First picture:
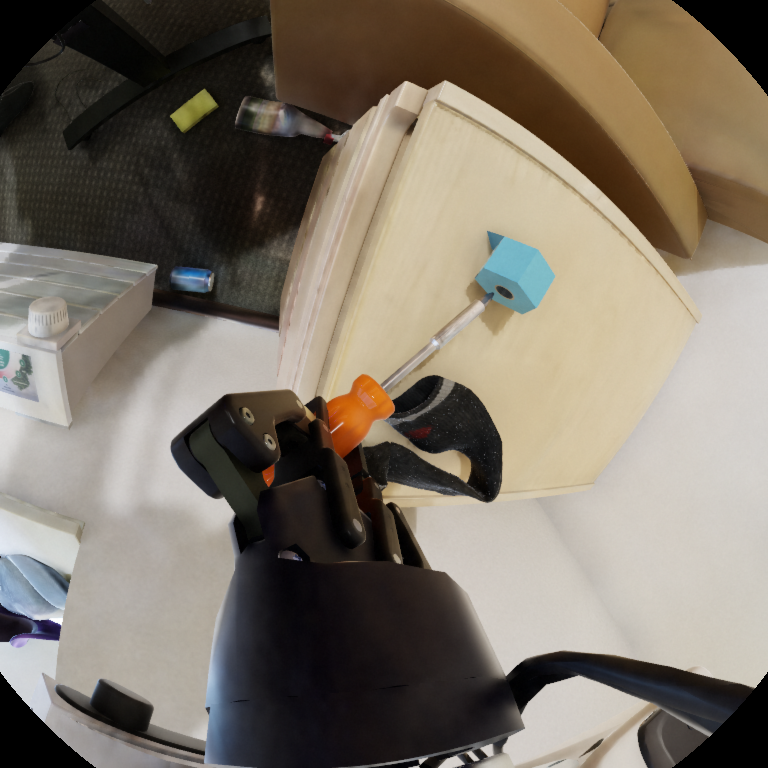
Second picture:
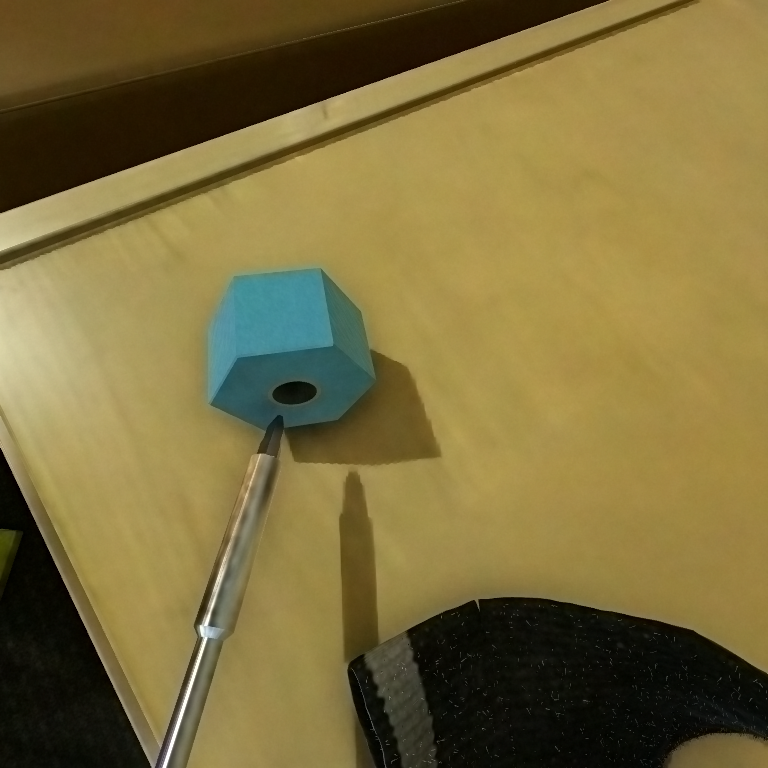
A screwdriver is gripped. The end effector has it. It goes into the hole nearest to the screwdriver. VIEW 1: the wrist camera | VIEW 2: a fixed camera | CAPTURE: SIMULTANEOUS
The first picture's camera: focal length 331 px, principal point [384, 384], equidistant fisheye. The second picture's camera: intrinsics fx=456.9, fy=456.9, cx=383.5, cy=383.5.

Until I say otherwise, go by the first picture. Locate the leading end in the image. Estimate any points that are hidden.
[493, 293]
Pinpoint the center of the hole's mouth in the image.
[504, 292]
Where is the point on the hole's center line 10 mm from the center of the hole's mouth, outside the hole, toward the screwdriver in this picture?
[497, 303]
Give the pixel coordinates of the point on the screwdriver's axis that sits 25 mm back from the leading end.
[470, 312]
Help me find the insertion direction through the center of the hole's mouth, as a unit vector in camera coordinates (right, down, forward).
[0.58, -0.82, -0.03]
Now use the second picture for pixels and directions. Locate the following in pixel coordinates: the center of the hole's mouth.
[294, 393]
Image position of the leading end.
[280, 416]
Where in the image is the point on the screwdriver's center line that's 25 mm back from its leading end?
[257, 491]
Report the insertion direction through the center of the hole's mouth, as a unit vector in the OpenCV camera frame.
[-0.19, -0.84, 0.51]
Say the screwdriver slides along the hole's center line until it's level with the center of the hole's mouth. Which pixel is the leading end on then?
[278, 400]
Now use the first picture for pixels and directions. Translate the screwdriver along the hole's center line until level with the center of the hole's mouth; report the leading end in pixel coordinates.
[497, 287]
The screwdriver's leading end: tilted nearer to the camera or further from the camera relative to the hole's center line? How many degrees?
15.2° further
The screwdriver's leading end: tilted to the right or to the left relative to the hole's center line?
Right
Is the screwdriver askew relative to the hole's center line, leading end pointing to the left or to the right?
Right
